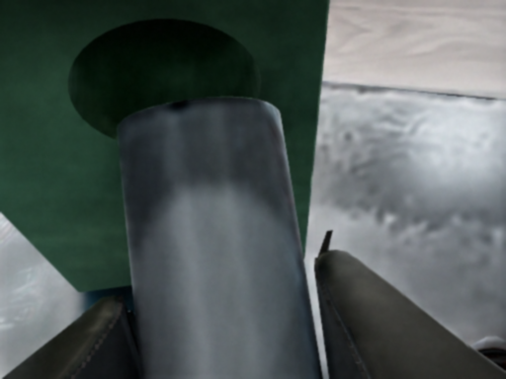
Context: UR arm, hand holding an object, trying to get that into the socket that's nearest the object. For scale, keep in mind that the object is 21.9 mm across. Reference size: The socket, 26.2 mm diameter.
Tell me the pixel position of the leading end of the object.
[199, 120]
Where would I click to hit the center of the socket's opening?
[167, 93]
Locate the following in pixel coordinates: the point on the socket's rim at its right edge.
[260, 87]
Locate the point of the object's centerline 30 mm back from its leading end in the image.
[228, 346]
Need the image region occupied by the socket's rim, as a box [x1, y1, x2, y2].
[67, 18, 260, 147]
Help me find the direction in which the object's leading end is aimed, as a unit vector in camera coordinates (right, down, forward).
[-0.14, -0.97, 0.19]
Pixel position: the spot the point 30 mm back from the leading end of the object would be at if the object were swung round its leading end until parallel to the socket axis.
[221, 339]
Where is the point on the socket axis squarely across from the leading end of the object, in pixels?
[169, 121]
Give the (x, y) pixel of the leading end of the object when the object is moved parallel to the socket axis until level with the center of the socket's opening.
[196, 91]
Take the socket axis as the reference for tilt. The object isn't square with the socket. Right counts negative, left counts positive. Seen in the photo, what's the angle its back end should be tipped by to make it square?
2°
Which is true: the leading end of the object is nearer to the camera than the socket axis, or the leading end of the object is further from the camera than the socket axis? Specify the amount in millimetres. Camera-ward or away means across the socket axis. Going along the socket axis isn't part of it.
Further, 0.1 mm
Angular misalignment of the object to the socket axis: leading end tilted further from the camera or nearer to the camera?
Nearer
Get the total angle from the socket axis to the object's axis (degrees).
20°
